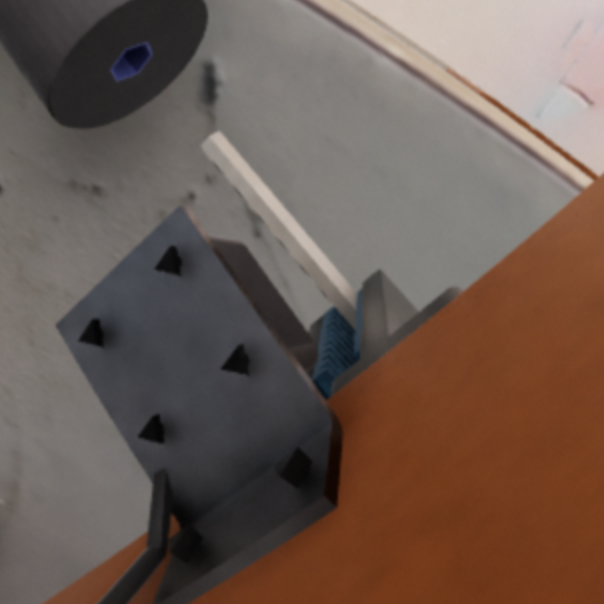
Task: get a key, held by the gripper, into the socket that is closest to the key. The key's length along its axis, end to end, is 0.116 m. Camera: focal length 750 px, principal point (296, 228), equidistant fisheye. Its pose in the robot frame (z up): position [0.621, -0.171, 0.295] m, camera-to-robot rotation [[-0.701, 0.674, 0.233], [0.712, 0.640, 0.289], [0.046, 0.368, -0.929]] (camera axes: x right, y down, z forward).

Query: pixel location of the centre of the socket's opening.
(131, 61)

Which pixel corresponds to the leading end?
(209, 139)

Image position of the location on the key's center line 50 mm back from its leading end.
(336, 287)

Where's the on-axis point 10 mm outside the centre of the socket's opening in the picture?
(153, 88)

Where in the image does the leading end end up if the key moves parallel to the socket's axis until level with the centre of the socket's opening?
(152, 70)

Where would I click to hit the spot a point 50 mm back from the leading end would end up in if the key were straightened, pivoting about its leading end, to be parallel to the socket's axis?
(334, 288)

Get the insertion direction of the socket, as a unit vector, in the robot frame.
[-0.01, -0.86, -0.51]

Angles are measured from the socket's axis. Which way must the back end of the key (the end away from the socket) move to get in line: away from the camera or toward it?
Toward it

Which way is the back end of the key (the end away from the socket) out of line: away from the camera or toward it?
Away from the camera

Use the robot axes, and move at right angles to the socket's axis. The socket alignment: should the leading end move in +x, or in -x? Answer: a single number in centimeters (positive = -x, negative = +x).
0.0

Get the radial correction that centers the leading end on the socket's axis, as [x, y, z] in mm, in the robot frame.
[-0.2, -5.6, 9.6]

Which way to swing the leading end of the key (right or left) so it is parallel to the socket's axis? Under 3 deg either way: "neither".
neither

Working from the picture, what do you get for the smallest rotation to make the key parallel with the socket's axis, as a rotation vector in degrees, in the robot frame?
[9, -1, 1]

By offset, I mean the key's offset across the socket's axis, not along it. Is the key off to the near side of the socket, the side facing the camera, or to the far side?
far

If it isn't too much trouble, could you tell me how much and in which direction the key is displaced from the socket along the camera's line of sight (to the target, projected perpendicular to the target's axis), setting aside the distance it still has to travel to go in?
11 mm away from the camera

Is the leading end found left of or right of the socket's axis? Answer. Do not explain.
right

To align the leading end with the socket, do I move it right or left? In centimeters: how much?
left, 0.3 cm
